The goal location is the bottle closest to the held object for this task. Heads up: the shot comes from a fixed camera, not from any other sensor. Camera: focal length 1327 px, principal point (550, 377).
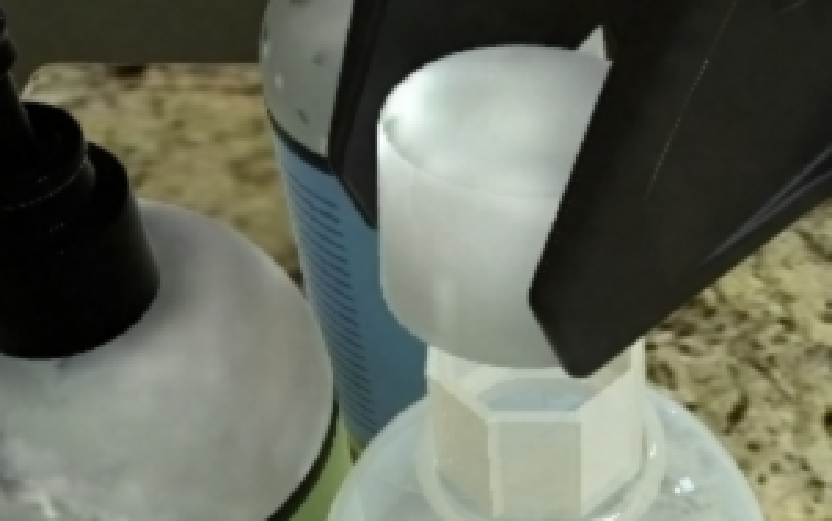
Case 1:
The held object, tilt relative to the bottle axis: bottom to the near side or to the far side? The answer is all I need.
near side

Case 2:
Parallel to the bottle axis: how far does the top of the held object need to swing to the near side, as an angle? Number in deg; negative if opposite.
+8.2
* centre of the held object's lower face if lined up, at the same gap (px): (535, 309)
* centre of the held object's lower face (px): (524, 279)
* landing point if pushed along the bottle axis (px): (525, 310)

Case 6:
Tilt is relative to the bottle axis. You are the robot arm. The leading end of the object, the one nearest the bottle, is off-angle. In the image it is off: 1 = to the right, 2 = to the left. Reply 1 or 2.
2

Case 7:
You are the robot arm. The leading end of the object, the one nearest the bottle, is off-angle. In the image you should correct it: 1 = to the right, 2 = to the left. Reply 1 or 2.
1
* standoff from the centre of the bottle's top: 4 mm
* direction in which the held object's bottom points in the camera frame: [-0.05, 0.77, 0.64]

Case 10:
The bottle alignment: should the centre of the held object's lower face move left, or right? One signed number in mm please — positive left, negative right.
-1

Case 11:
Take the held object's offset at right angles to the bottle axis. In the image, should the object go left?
No

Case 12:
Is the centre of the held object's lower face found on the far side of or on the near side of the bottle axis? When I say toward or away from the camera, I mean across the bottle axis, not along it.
far side
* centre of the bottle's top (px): (536, 340)
